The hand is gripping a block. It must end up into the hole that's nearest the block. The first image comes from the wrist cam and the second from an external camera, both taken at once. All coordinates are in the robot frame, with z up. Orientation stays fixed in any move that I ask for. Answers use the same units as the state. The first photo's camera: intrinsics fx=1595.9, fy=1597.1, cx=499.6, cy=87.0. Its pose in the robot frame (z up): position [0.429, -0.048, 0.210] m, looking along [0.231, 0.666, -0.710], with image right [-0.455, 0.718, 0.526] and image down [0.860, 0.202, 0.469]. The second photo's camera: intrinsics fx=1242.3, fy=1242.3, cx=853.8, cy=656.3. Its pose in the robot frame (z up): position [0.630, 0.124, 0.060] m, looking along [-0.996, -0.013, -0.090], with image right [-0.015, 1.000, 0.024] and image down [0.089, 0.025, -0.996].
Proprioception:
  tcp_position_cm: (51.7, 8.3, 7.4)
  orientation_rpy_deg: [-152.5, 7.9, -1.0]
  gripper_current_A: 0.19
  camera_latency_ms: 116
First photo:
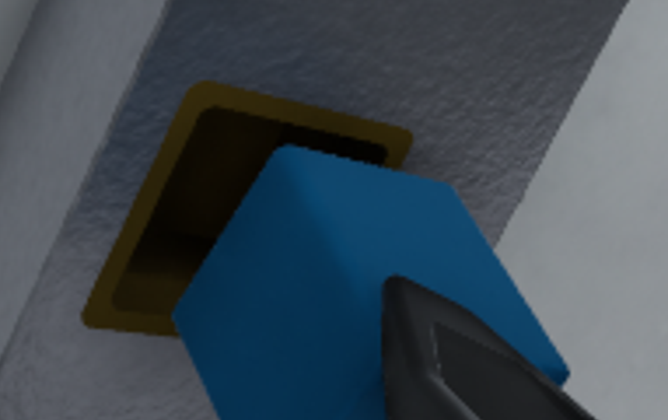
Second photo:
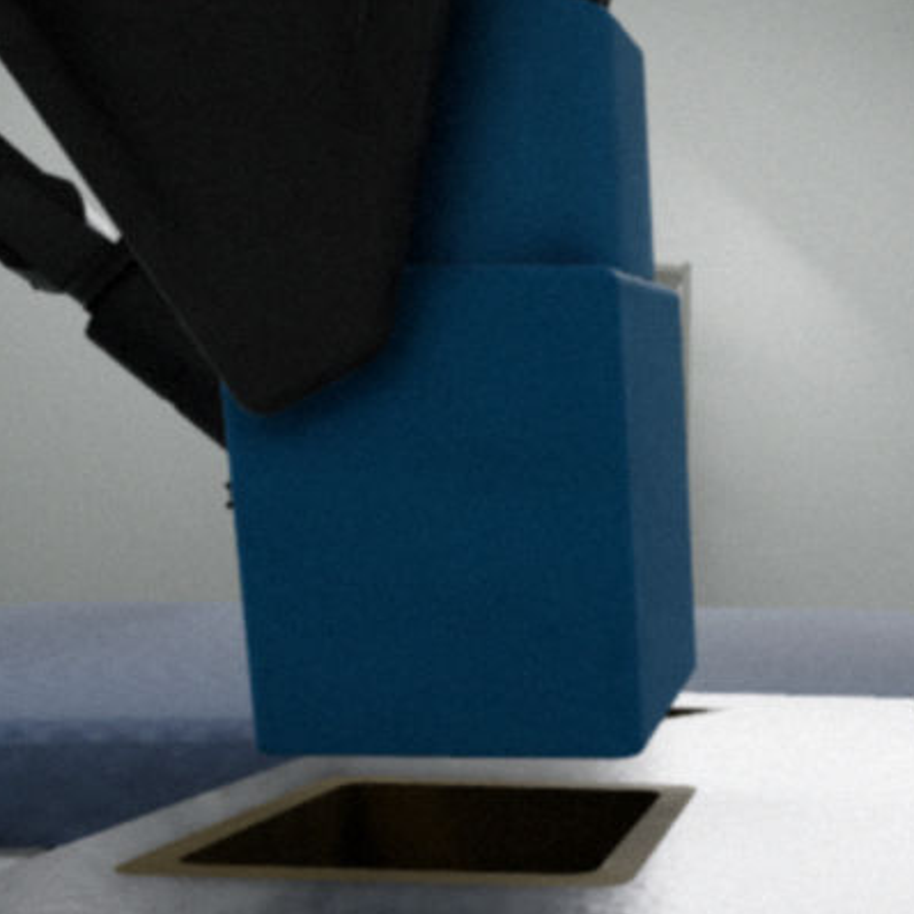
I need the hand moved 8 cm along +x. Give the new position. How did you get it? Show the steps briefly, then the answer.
Now at (51.7, 8.3, 7.4)
Move by (8.0, 0.0, 0.0)
x: 51.7 + 8.0 = 59.7
y: 8.3 + 0.0 = 8.3
z: 7.4 + 0.0 = 7.4
Answer: (59.7, 8.3, 7.4)
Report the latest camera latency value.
116 ms
